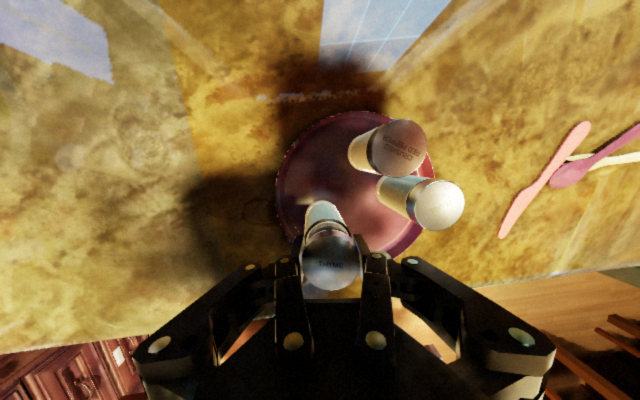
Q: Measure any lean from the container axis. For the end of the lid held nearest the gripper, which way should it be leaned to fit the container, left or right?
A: right

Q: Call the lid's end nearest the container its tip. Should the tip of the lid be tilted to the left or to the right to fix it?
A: The tip should be tilted to the left.

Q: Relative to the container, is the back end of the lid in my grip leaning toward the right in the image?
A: No

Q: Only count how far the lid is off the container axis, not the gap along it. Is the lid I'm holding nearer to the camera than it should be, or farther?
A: It's farther than it should be.
